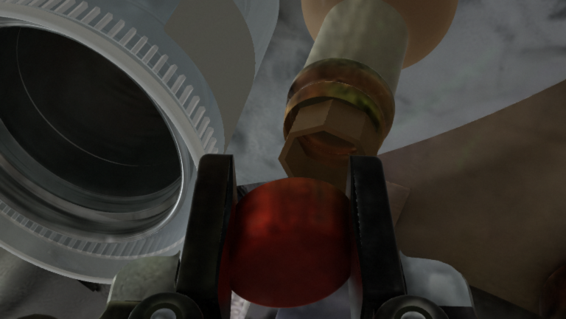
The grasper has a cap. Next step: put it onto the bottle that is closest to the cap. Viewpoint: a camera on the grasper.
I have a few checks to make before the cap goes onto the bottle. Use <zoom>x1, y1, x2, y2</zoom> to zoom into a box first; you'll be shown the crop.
<zoom>160, 60, 390, 290</zoom>
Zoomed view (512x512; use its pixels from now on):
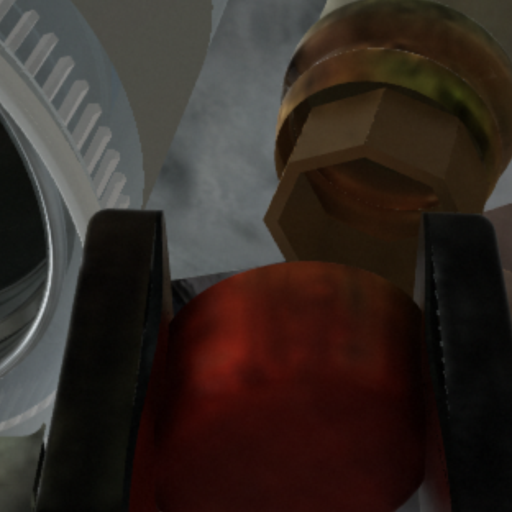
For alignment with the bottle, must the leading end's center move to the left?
no
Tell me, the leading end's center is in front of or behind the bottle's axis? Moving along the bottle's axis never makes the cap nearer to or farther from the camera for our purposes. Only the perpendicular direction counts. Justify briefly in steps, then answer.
Leading end at (292, 358), bottle at (367, 232)
Gap along the axis ≈ 15.8 mm
Pushed straight on, it lands at (331, 250)
Its miss has a component of 29.7 px away from the viewer
Scale that way ≈ 7.54 px/mm
Offset = 29.7 / 7.54 = 3.9 mm
Final answer: behind
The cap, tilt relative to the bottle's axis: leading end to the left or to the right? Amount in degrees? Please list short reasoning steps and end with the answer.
Leading end at (292, 358)
10 mm back along its center line: (294, 439)
If it were straight, that would be at (263, 436)
The difference has a component of 30.3 px to the right
At about 11.44 px/mm, that's 30.3 / 11.44 = 2.6 mm
Its tail end leans asin(2.6 / 10) = 15° that way, so its leading end points to the left
Final answer: left, 15 degrees
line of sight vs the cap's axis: 45 degrees
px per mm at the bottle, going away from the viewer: 7.7
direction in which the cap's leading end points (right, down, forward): [-0.01, -0.64, 0.77]
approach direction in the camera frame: [0.26, -0.61, 0.75]
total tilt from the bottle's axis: 16 degrees
